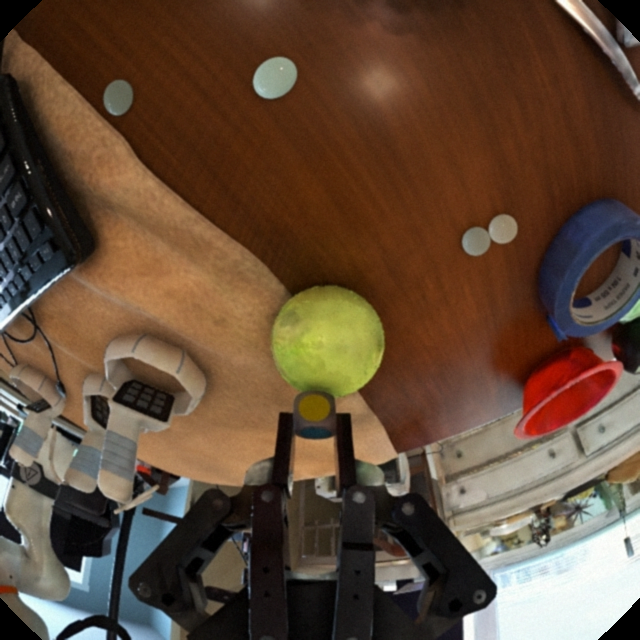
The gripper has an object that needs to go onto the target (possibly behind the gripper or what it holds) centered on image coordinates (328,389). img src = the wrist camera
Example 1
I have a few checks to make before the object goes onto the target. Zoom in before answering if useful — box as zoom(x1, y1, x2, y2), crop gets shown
zoom(260, 360, 360, 460)
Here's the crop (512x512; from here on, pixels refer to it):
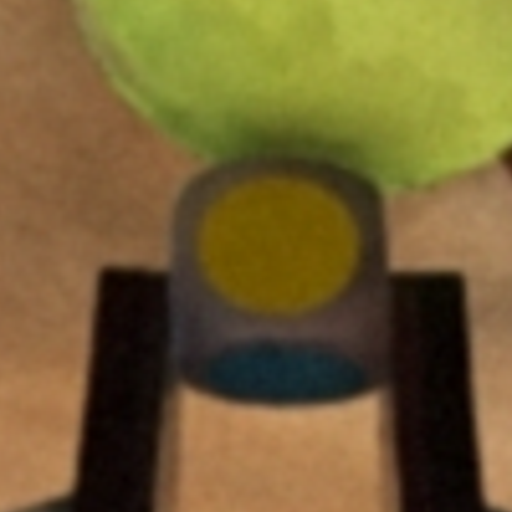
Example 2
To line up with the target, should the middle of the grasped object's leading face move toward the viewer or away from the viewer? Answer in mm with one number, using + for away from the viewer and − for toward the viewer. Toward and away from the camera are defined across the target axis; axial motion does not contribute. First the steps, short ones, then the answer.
Leading end at (281, 199), target at (349, 150)
Gap along the axis ≈ 3.0 mm
Pushed straight on, it lands at (281, 173)
Its miss has a component of 23.1 px away from the viewer
Scale that way ≈ 5.37 px/mm
Offset = 23.1 / 5.37 = 4.3 mm
Answer: -4.3
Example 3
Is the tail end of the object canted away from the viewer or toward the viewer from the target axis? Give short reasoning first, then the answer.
If it were straight, the object would be seen about 59° from end-on
It's seen about 62° from end-on
Its tail end leans 62 - 59 = 3° away from the viewer, so its leading end points toward the viewer
Answer: away
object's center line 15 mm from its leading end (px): (280, 336)
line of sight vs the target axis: 57 degrees
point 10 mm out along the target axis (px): (350, 238)
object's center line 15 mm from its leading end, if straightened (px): (279, 333)
